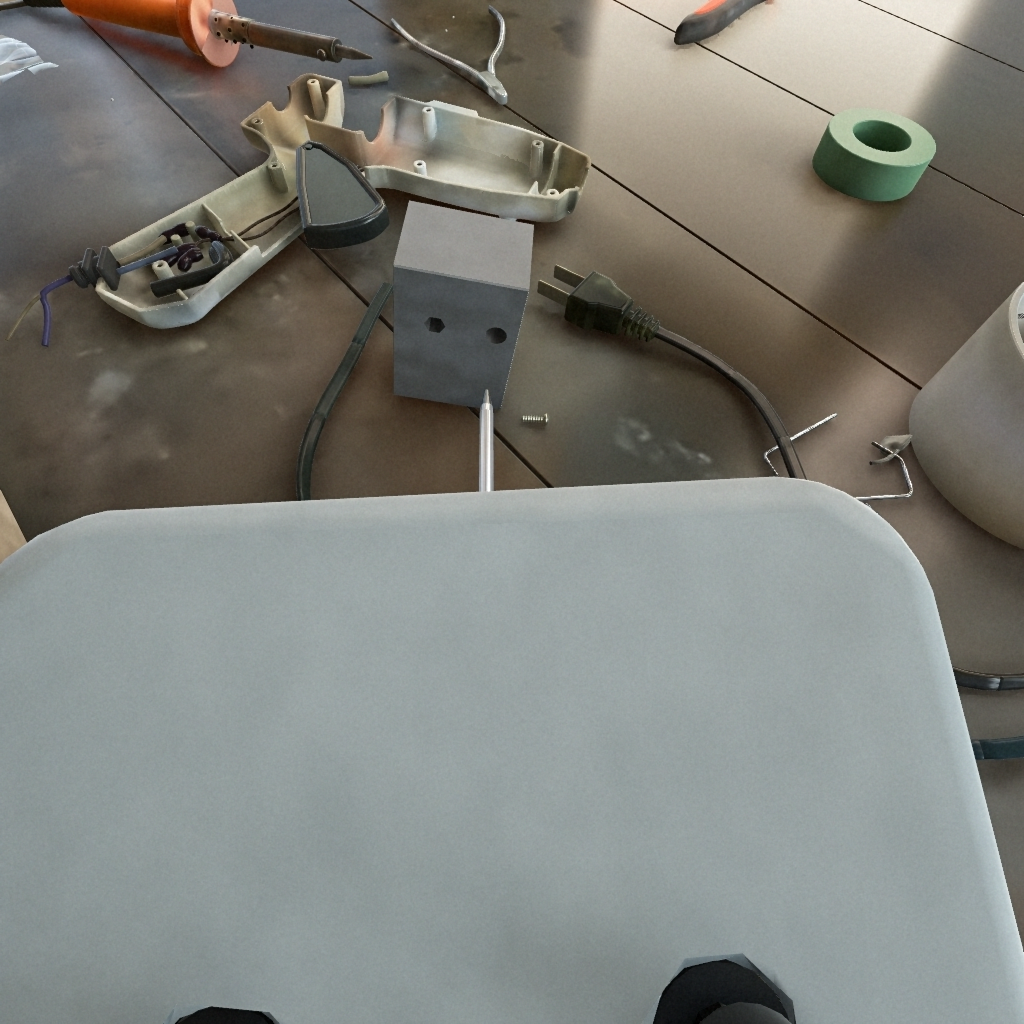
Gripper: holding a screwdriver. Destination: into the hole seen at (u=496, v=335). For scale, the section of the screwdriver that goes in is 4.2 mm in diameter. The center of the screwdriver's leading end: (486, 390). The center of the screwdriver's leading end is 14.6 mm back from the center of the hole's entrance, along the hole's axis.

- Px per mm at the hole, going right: 3.1
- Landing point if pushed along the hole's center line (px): (490, 357)
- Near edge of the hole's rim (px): (496, 327)
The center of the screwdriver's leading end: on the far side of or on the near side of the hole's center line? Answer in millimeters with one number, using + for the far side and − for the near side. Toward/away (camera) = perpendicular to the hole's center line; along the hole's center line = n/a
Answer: 9.8
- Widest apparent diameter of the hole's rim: 22 px
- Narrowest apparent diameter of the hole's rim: 16 px
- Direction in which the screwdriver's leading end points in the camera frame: [-0.02, -0.87, 0.49]
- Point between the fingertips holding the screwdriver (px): (483, 768)
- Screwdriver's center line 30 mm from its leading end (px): (486, 468)
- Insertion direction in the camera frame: [0.06, -0.86, 0.51]
